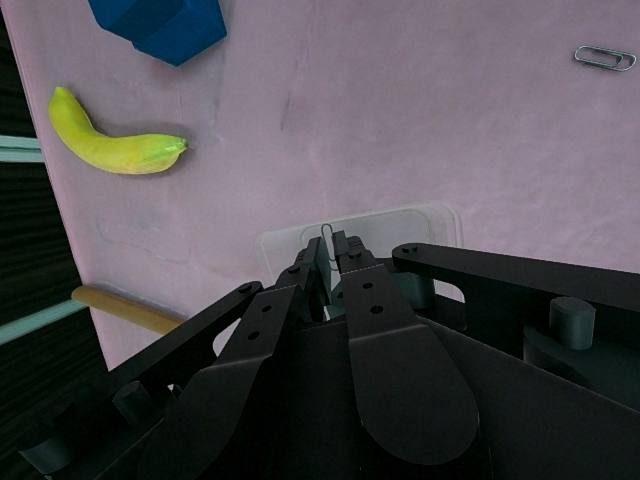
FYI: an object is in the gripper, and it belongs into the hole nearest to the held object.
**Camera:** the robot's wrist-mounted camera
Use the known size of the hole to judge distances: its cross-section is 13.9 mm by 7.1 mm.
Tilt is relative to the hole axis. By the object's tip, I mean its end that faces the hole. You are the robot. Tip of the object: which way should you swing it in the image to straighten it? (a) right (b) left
a
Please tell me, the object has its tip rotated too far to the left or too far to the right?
Too far to the left.
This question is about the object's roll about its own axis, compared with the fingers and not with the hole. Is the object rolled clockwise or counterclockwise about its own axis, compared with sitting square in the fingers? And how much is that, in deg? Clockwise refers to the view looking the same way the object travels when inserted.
Hard to tell from this view: probably between 23° clockwise and 11° counterclockwise. I'd look again from closer, or from another side.
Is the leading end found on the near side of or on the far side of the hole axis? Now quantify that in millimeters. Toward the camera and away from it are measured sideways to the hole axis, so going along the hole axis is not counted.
Near side, 2 mm
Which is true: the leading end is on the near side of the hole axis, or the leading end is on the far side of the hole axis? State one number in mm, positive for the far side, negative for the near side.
-2
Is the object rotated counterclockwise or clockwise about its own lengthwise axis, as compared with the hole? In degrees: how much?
Unclear from this view: somewhere between 23° clockwise and 11° counterclockwise. A closer look or another angle would help.
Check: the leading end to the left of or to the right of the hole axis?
Left
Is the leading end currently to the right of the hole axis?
No
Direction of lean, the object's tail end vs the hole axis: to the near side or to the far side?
Far side
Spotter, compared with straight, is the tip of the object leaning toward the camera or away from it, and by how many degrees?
Toward the camera, 12°
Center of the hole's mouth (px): (348,293)
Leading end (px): (336,271)
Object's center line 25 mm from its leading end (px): (325,229)
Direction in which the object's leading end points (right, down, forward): [0.25, 0.97, -0.01]
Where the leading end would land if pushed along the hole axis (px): (345,296)
